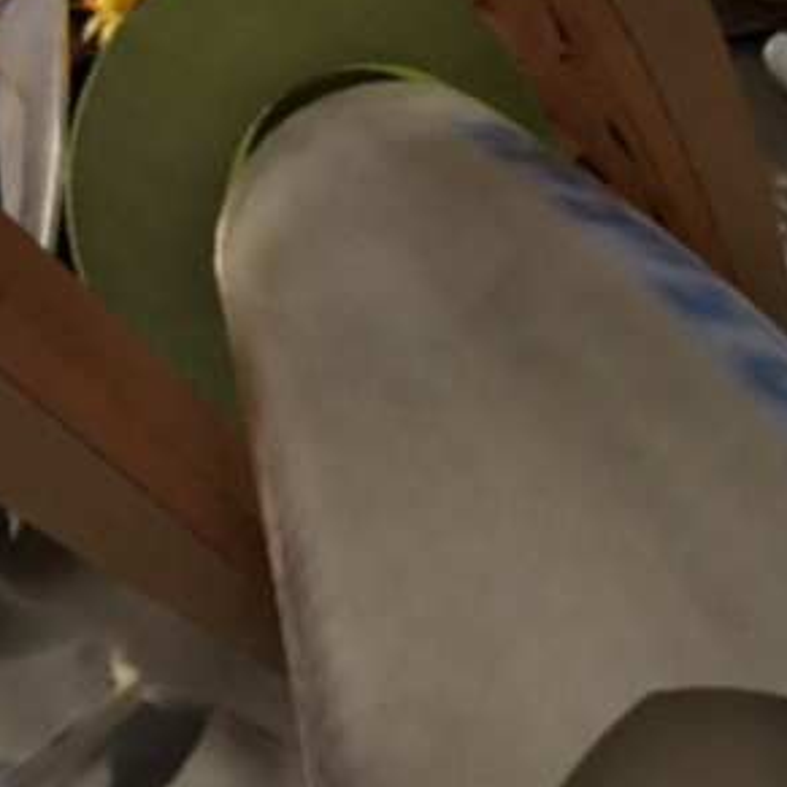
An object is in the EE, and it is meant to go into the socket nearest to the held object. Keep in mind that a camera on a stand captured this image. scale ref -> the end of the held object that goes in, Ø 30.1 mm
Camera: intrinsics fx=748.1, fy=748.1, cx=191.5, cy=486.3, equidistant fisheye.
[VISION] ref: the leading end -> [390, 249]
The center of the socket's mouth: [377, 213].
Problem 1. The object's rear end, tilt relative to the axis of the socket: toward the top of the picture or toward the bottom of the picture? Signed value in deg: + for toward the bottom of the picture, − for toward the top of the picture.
11
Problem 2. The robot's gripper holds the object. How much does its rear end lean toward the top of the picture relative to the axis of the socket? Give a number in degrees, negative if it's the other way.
-11
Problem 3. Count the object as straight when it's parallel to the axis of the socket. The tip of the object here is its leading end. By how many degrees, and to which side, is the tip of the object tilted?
10° to the left
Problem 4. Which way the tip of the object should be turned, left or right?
It should be turned to the right.
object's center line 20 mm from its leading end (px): [467, 379]
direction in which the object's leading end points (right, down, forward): [-0.03, -0.67, 0.74]
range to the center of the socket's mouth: 8.1 cm
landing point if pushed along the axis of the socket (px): [373, 215]
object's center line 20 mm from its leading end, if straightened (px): [425, 322]
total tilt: 15°
